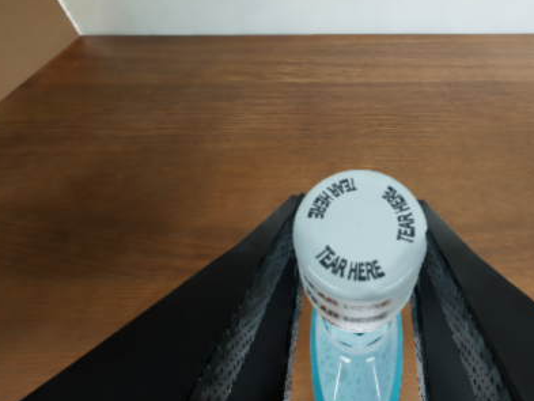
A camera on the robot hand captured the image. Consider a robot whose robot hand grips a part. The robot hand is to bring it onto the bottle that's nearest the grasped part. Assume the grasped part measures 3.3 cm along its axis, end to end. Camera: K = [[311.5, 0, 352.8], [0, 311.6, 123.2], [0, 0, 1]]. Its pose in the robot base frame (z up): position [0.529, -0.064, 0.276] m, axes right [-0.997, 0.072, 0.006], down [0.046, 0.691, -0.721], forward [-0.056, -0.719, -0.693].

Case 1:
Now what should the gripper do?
Swing the part's upper end 2.9 degrees further from the camera, pivoting on its leading end. Then slide it straight on.
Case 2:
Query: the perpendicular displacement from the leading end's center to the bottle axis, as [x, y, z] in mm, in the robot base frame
[-0.1, 0.4, 0.0]
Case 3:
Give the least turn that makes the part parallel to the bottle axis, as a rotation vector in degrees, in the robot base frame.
[3, 0, 0]
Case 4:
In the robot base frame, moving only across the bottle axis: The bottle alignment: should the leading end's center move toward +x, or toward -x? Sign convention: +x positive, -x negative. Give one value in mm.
-0.1
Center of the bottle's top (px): [357, 296]
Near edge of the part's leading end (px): [355, 333]
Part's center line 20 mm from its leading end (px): [359, 245]
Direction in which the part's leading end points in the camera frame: [0.00, 0.68, 0.73]
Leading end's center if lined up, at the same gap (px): [358, 272]
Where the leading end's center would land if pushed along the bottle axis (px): [357, 294]
